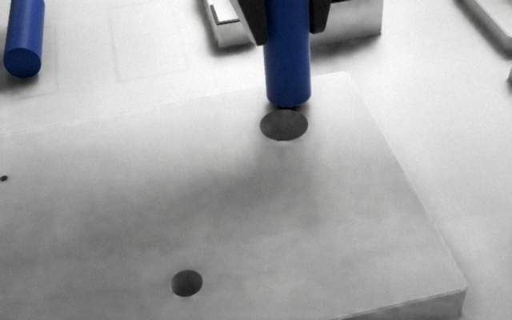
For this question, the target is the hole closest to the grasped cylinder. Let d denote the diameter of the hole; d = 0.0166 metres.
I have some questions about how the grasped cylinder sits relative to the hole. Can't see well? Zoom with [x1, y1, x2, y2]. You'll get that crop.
[150, 0, 360, 210]
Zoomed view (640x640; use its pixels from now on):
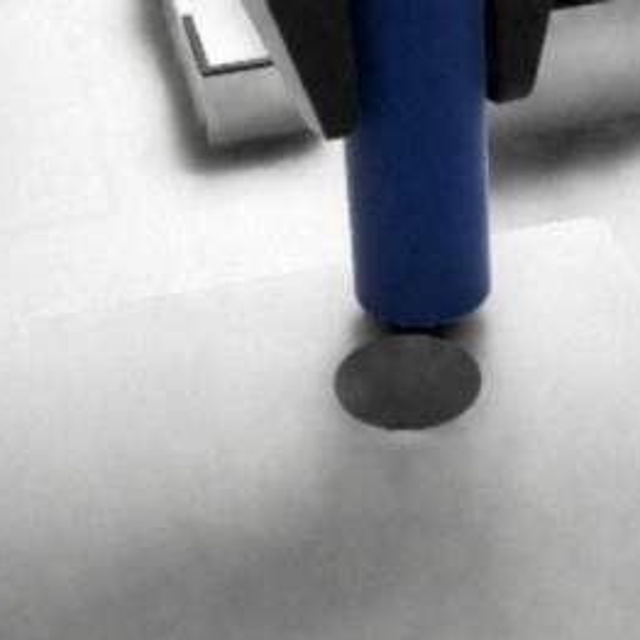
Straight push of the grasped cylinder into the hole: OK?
Not yet. Swing the grasped cylinder's back end 4° nearer to the camera, pivoting on its leading end. Move the grasped cylinder 2 mm to the left and 13 mm nearer to the camera. Then push it straight in.
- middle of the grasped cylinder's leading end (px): (422, 289)
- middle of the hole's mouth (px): (407, 380)
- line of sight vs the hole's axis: 50°
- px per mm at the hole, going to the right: 8.7
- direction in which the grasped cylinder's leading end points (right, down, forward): [0.08, 0.78, 0.63]
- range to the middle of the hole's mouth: 24.1 cm
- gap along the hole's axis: 3 mm
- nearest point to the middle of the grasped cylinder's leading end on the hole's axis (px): (406, 361)
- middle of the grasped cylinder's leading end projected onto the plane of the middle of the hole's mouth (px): (423, 308)
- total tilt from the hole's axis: 5°
